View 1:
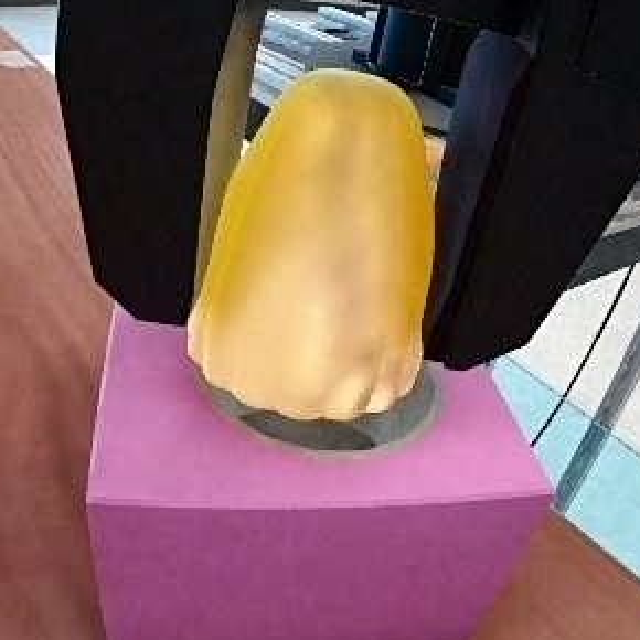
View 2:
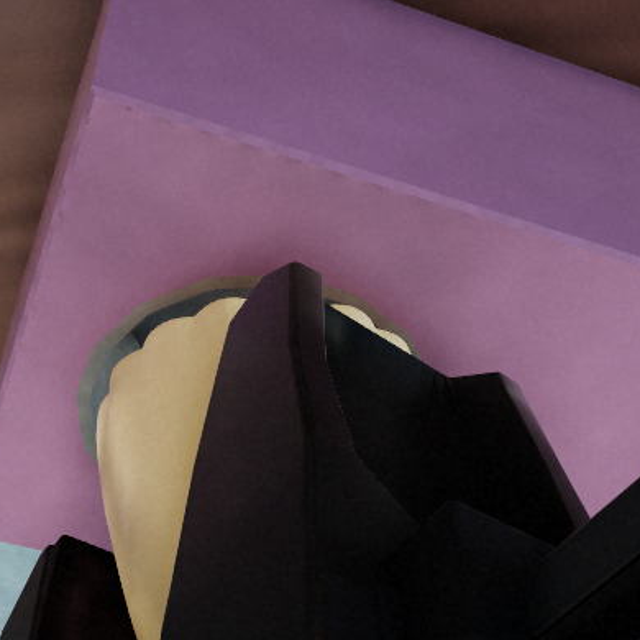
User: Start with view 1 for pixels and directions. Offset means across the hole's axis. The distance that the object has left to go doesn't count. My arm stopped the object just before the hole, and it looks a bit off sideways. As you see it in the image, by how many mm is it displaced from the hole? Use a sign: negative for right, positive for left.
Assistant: +2.7 mm

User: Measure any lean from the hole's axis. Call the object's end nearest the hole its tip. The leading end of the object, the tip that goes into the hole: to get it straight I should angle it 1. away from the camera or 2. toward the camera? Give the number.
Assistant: 1

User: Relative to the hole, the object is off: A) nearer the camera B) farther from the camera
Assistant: A
